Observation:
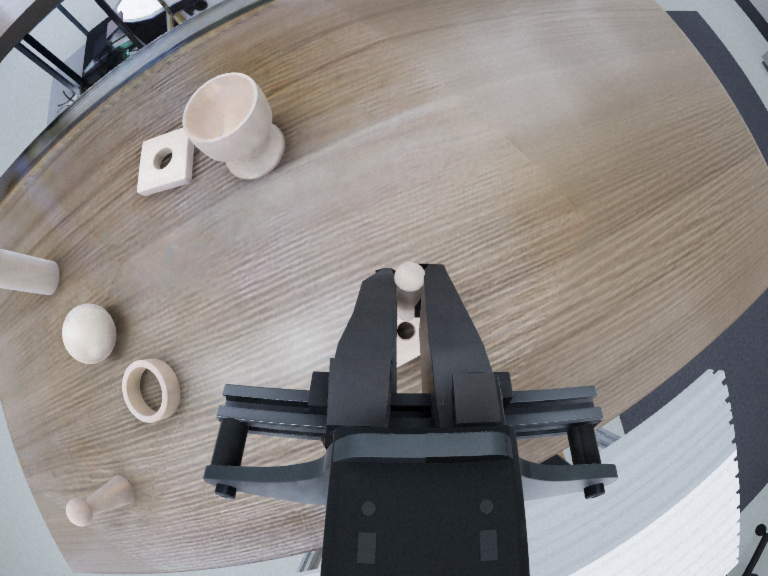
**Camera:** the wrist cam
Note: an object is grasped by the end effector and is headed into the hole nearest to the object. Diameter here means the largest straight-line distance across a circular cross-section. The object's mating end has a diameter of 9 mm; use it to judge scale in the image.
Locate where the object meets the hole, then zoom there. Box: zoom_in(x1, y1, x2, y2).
zoom_in(360, 280, 460, 380)
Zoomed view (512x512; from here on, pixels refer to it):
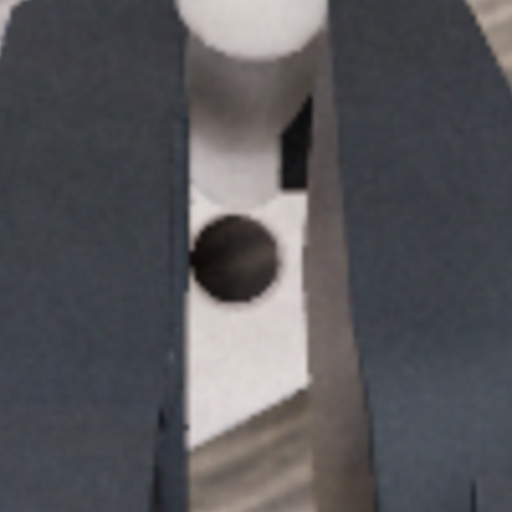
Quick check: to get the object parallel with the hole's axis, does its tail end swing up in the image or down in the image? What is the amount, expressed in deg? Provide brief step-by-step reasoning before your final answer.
Leading end at (240, 157)
30 mm back along its center line: (245, 61)
If it were straight, that would be at (245, 135)
The difference has a component of 73.7 px up in the image
At about 15.39 px/mm, that's 73.7 / 15.39 = 4.8 mm
Its tail end leans asin(4.8 / 30) = 9° that way, so its leading end points down in the image
Final answer: 9 deg down
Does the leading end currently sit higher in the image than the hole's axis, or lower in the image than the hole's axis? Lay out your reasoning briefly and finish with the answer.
Leading end at (240, 157), hole at (236, 260)
Gap along the axis ≈ 36.3 mm
Pushed straight in, it lands at (237, 174)
Its miss has a component of 86.3 px up in the image
Scale that way ≈ 9.99 px/mm
Offset = 86.3 / 9.99 = 8.6 mm
Final answer: Higher
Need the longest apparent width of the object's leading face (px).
111
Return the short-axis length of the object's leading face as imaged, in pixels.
108
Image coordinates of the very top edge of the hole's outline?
(235, 210)
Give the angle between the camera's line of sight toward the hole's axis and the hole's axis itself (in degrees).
1
